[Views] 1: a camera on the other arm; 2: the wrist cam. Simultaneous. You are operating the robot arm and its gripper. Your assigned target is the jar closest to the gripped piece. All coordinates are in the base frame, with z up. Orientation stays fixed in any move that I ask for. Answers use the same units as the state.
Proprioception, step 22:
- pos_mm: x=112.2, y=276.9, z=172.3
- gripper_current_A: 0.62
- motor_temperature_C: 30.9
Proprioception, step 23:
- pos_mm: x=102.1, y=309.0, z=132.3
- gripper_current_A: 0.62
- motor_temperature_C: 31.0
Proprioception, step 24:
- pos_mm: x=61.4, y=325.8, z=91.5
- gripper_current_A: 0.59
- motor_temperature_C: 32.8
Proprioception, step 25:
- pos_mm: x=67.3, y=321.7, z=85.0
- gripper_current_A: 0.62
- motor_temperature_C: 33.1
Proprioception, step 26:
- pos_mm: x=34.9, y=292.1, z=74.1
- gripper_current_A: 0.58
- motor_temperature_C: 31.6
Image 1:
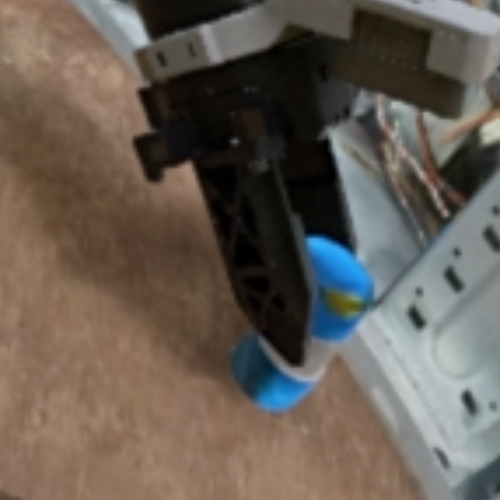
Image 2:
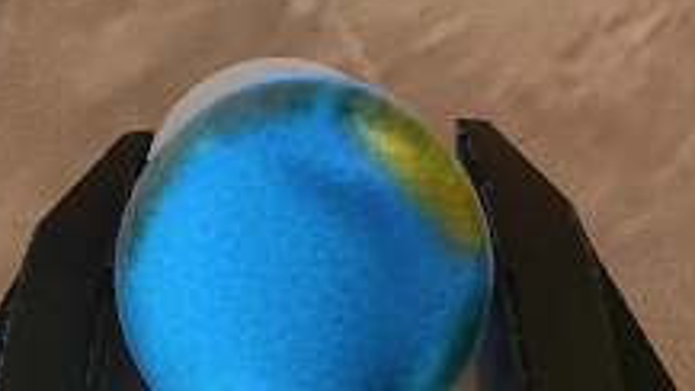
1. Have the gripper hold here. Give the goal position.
x=34.9, y=292.1, z=74.1
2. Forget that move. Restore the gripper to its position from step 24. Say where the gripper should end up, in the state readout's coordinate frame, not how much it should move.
x=61.4, y=325.8, z=91.5
